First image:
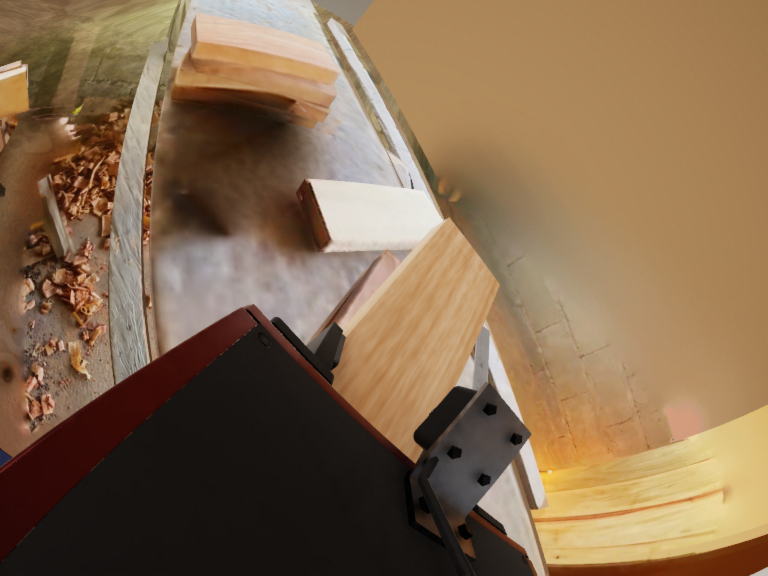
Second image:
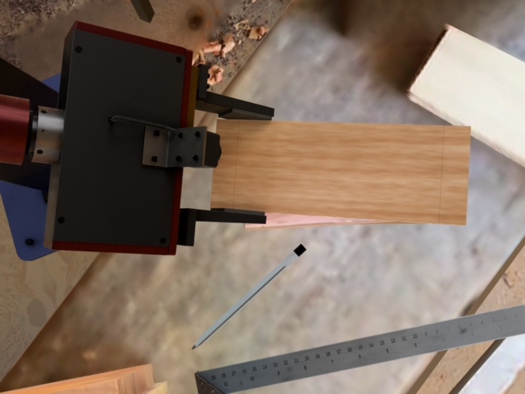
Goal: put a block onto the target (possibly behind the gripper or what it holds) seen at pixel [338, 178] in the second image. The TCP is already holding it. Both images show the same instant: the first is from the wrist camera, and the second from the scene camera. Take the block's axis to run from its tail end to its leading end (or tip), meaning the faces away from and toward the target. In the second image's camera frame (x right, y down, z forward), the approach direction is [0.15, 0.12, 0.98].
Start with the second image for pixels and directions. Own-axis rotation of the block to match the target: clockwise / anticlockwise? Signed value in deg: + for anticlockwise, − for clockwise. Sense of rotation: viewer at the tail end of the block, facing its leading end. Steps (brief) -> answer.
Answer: Across its leading end, its midline runs from (220, 166) to (463, 178)
Matched to the target, that would run from (220, 181) to (463, 161)
So it's rolled about 8° clockwise
Answer: 8
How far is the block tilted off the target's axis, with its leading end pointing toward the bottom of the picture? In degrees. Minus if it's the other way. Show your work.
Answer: Leading end at (336, 172)
20 mm back along its center line: (334, 169)
If it were straight, that would be at (336, 167)
The difference has a component of 1.5 px toward the bottom of the picture
At about 1.26 px/mm, that's 1.5 / 1.26 = 1.2 mm
Its tail end leans asin(1.2 / 20) = 3° that way, so its leading end points toward the top of the picture
Answer: -3
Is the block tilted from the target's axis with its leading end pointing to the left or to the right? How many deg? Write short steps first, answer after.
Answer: Leading end at (336, 172)
20 mm back along its center line: (334, 169)
If it were straight, that would be at (336, 167)
The difference has a component of 1.3 px to the left
At about 1.29 px/mm, that's 1.3 / 1.29 = 1.0 mm
Its tail end leans asin(1.0 / 20) = 3° that way, so its leading end points to the right
Answer: 3° right
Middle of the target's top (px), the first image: (384, 348)
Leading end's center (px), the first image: (408, 335)
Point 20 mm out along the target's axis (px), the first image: (401, 339)
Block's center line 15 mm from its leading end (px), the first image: (423, 329)
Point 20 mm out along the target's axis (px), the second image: (337, 174)
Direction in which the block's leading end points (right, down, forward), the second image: [0.20, 0.07, 0.98]
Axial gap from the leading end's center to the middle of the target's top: 29.1 mm
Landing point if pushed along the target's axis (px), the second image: (337, 177)
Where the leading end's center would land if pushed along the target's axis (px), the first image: (383, 348)
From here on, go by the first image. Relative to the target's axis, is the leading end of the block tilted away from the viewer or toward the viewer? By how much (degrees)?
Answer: 1° away
